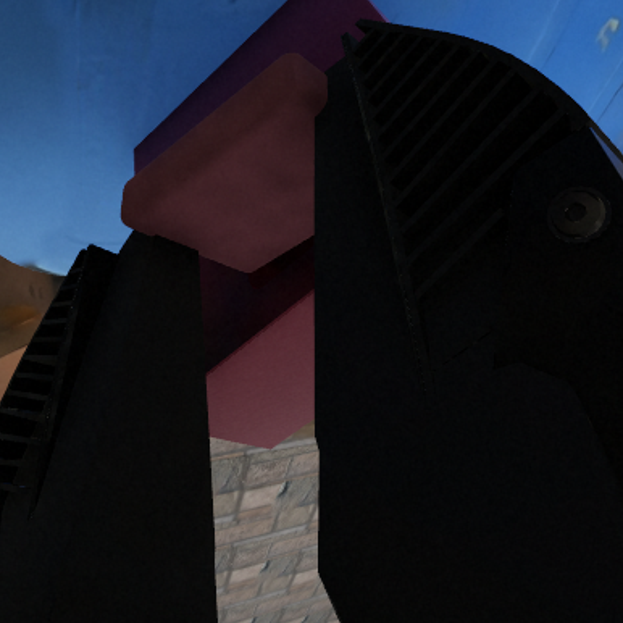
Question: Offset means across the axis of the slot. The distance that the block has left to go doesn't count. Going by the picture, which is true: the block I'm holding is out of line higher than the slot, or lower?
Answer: lower
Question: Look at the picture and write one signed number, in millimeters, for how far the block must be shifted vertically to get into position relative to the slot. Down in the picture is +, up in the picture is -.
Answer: -2.0 mm
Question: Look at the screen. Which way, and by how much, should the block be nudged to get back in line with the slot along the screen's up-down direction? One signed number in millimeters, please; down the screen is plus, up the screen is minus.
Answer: -2.0 mm
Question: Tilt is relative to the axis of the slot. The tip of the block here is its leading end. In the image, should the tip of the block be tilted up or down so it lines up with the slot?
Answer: down
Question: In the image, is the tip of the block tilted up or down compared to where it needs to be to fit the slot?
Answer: up
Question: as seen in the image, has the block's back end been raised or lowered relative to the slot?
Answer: it's been lowered.
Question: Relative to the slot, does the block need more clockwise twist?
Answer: No.
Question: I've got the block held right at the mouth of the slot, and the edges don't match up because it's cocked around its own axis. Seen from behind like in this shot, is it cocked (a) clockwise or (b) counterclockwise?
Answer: a
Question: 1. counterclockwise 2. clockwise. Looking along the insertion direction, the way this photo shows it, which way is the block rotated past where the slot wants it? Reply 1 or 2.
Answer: 2
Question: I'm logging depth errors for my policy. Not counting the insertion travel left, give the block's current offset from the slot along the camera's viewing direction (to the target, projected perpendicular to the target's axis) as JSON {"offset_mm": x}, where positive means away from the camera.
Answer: {"offset_mm": -7.9}
